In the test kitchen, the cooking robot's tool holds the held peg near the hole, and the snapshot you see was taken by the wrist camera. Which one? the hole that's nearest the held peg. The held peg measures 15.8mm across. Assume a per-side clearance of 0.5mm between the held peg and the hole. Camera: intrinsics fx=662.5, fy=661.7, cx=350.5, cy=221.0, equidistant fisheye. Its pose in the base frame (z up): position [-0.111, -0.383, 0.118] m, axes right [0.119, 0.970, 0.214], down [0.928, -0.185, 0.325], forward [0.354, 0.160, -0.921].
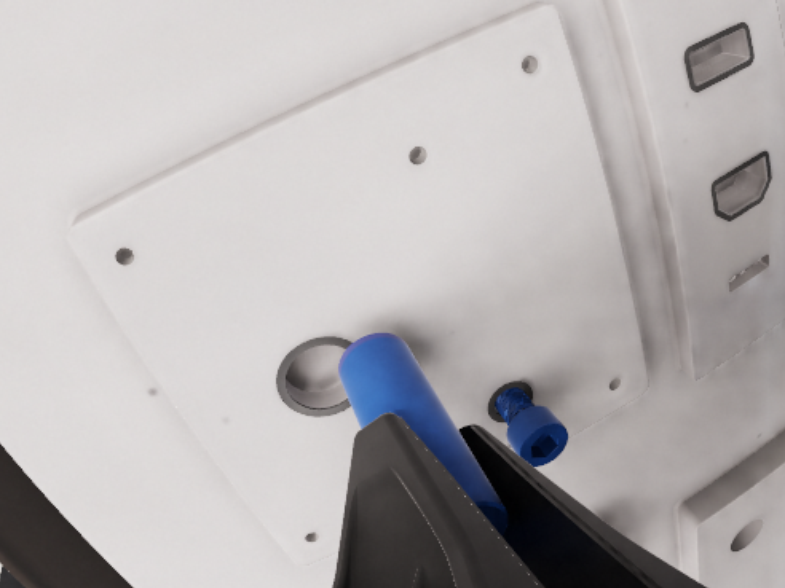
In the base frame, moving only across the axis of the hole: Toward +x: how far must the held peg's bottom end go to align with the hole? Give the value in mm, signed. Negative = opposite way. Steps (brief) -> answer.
Move to the right ≈ -11.3 mm, along [-0.20, 0.98, 0.00]
Move away from the viewer ≈ 3.7 mm, along [0.98, 0.20, 0.00]
x: -11.3 × -0.2 + 3.7 × 0.98 = 5.9 mm
Answer: 5.9

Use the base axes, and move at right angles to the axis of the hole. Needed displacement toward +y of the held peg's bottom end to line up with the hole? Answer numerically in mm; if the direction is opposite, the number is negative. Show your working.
Move to the right ≈ -11.3 mm, along [-0.20, 0.98, 0.00]
Move away from the viewer ≈ 3.7 mm, along [0.98, 0.20, 0.00]
y: -11.3 × 0.98 + 3.7 × 0.2 = -10.3 mm
Answer: -10.3

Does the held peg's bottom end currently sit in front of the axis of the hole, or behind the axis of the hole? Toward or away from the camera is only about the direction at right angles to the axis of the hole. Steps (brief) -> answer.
Leading end at [374, 362], hole at [323, 378]
Gap along the axis ≈ 7.1 mm
Pushed straight in, it lands at [366, 346]
Its miss has a component of 14.0 px toward the viewer
Scale that way ≈ 3.76 px/mm
Offset = 14.0 / 3.76 = 3.7 mm
Answer: In front

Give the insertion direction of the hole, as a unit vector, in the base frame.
[0.00, 0.00, -1.00]

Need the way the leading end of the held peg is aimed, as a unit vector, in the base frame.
[-0.08, -0.03, -1.00]

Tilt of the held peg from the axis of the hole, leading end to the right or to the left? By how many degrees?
Left, 1 degree

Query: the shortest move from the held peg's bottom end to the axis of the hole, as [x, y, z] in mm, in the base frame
[5.9, -10.4, 0.0]

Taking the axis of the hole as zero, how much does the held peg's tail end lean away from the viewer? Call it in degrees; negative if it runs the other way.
5
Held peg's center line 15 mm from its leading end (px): [396, 406]
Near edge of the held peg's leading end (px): [363, 334]
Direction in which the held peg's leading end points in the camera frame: [-0.25, -0.39, 0.88]
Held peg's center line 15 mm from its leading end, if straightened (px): [393, 402]
